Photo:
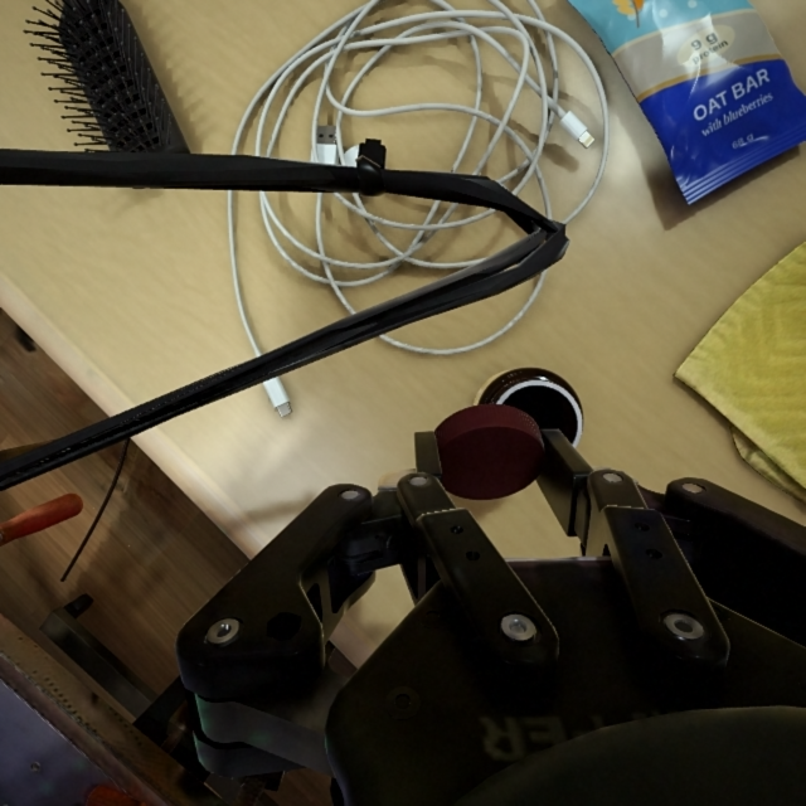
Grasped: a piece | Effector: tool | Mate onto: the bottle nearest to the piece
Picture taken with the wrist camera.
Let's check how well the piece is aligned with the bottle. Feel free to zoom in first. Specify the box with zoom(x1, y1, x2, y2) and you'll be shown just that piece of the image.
zoom(320, 240, 660, 580)
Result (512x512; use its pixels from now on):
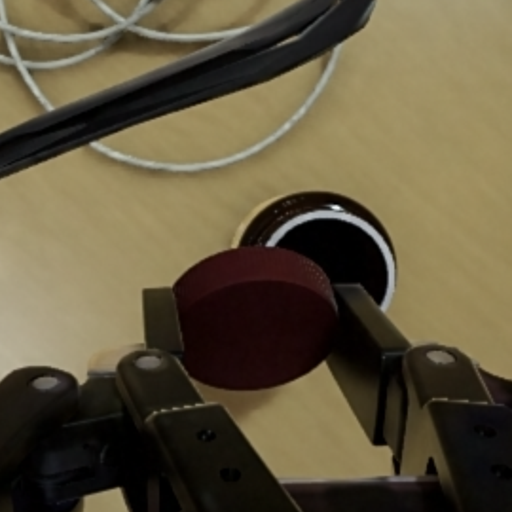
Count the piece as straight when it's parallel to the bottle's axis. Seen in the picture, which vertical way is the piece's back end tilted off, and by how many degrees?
Down, 38°
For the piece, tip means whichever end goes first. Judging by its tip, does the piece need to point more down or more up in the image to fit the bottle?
down
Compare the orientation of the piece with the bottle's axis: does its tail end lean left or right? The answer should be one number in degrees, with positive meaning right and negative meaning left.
7
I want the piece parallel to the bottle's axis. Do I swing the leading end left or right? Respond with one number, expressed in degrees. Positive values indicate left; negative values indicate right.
-7
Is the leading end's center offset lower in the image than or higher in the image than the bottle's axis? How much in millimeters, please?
lower, 6.3 mm
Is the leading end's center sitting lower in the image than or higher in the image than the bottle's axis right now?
lower
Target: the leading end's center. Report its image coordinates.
(247, 307)
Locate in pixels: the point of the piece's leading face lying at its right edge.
(331, 301)
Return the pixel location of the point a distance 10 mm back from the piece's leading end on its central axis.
(253, 338)
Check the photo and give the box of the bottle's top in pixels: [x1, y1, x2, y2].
[257, 210, 395, 344]
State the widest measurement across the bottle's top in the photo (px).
138 px
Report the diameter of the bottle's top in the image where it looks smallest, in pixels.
133 px
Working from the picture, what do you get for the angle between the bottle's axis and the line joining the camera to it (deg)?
10°
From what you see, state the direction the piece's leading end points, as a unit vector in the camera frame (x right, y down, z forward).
[-0.01, -0.66, 0.75]
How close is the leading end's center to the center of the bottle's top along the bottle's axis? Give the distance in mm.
Unclear when looking along the axis: probably 0 to 20 mm. A side view would settle it.
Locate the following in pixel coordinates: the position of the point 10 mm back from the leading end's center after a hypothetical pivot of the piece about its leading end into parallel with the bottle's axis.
(249, 313)
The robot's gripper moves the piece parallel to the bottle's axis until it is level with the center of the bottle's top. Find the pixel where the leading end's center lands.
(245, 300)
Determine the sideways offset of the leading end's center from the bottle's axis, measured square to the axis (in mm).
21.6 mm
